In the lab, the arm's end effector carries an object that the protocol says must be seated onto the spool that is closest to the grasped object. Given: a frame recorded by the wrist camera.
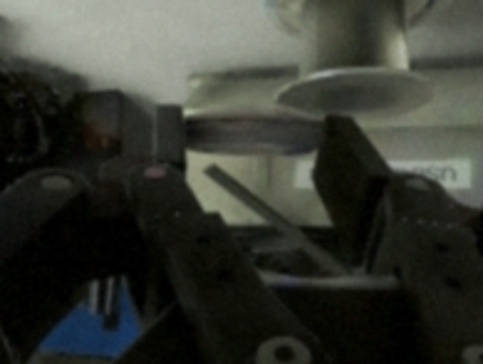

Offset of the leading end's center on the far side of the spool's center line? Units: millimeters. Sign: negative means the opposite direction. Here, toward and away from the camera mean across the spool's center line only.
-8.4
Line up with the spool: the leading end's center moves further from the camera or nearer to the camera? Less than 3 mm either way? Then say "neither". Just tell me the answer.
Further
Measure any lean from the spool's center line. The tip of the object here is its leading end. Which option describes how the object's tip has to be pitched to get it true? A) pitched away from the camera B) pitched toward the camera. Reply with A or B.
A
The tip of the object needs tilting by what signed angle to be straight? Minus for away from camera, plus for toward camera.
-9°
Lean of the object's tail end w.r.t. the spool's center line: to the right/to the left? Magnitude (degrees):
0°
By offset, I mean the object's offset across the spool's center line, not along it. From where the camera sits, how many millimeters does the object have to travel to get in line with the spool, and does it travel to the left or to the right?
28.4 mm, to the right
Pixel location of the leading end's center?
(250, 111)
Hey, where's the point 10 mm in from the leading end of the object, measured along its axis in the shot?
(249, 146)
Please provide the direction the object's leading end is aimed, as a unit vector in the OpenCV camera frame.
[0.03, -1.00, 0.04]
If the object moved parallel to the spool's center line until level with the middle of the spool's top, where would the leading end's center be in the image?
(251, 92)
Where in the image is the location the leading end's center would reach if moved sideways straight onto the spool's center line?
(352, 119)
